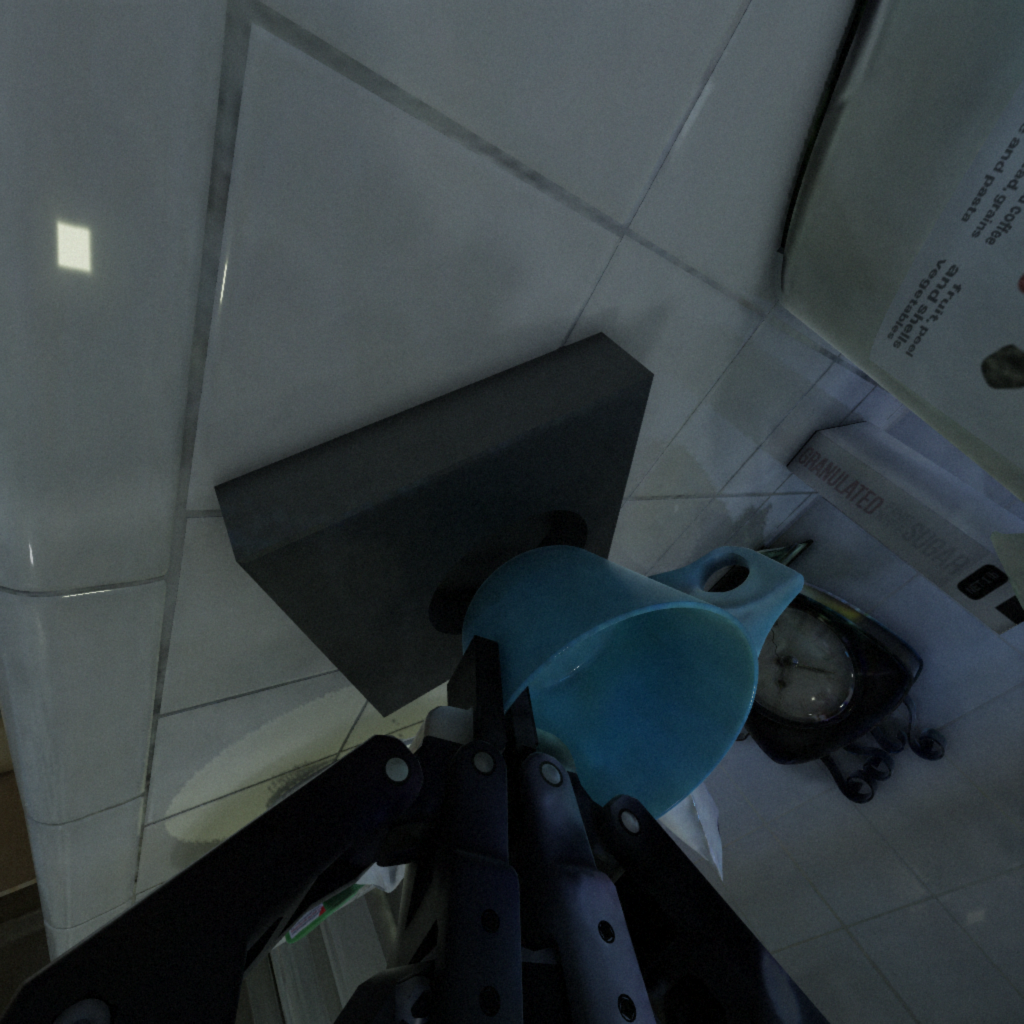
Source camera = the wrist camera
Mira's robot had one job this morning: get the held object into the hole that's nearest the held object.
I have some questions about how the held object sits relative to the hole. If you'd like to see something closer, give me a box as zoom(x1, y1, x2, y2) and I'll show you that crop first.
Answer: zoom(320, 400, 720, 800)
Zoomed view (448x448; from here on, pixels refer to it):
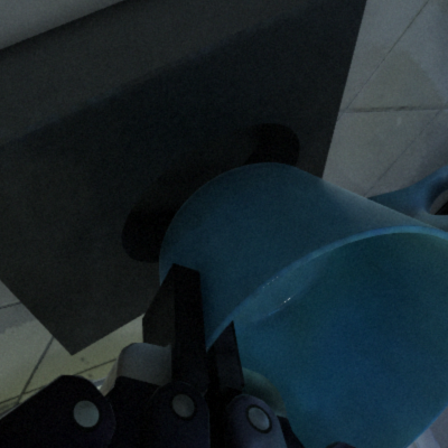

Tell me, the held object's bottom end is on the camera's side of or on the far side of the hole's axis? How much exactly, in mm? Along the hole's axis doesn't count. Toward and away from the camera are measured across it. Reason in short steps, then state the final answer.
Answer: Leading end at (246, 241), hole at (215, 197)
Gap along the axis ≈ 19.5 mm
Pushed straight in, it lands at (218, 201)
Its miss has a component of 4.7 px away from the camera
Scale that way ≈ 1.11 px/mm
Offset = 4.7 / 1.11 = 4.2 mm
So: 4.2 mm to the far side

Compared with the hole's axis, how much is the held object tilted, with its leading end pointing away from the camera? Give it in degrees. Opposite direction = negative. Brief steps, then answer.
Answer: If it were straight, the held object would be seen about 70° from end-on
It's seen about 44° from end-on
Its back end leans 70 - 44 = 26° towards the camera, so its leading end points away from the camera
So: 26
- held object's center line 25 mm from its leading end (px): (277, 285)
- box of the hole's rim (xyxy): [122, 123, 299, 262]
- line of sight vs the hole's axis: 65°
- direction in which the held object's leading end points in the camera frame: [-0.36, -0.40, 0.84]
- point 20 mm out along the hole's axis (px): (244, 239)
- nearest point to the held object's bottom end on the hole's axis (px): (243, 238)
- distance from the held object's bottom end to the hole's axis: 4.2 mm
